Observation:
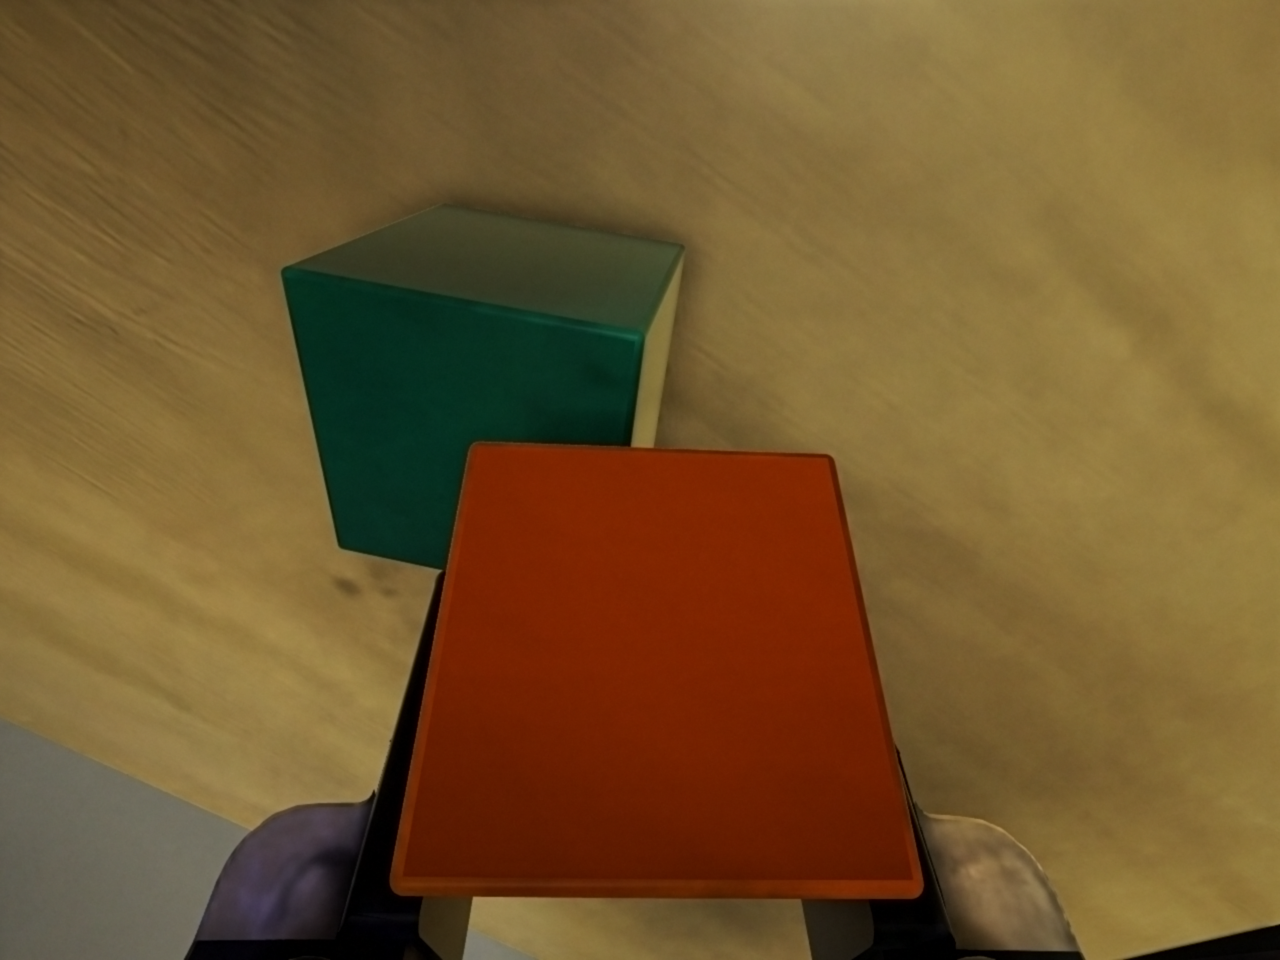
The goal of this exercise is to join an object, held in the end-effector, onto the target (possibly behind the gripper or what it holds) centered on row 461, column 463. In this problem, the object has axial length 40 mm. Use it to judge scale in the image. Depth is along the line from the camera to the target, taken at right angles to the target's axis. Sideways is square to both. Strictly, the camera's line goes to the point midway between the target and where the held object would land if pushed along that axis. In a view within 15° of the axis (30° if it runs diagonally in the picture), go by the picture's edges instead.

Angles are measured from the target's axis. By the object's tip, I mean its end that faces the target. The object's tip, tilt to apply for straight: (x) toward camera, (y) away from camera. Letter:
y
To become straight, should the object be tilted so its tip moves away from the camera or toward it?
It should be tilted so its tip moves away from the camera.
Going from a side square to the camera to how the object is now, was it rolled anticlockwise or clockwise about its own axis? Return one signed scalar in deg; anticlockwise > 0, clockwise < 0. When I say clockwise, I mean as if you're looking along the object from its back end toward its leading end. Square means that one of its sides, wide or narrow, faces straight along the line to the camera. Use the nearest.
-3
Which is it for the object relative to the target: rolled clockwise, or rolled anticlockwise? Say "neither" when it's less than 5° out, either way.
neither
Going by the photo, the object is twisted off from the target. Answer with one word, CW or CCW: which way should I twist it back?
CW
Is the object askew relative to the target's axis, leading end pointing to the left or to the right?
Left
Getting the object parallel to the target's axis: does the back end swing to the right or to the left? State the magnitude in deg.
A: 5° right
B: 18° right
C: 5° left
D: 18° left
D
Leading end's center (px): (644, 531)
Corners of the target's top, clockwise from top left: (273, 265), (645, 332), (608, 610), (335, 552)
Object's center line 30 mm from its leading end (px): (643, 782)
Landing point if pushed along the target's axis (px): (655, 485)
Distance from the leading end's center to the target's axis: 29.6 mm
